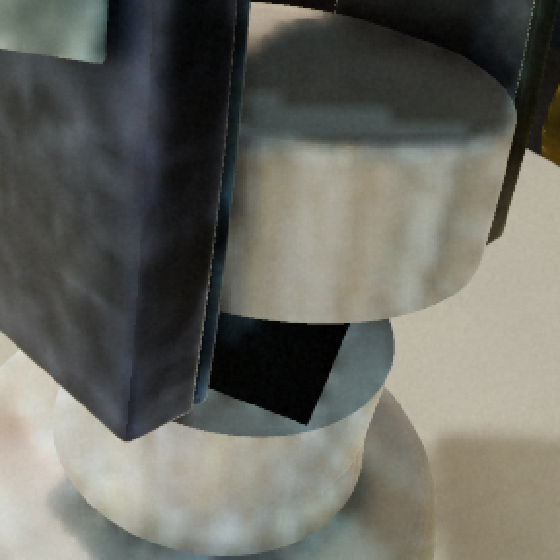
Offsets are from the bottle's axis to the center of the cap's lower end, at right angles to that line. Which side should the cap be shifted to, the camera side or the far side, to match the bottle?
The camera side, 4.2 mm.
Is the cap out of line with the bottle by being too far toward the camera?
No
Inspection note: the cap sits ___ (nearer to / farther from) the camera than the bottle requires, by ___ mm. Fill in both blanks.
Farther from, 4.2 mm
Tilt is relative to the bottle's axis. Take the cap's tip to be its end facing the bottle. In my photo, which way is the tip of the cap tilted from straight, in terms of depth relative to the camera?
Toward the camera
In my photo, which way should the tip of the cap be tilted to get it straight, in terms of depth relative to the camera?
Away from the camera
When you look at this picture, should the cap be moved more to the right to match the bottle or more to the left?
left
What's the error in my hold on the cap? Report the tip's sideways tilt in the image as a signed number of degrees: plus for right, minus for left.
2°
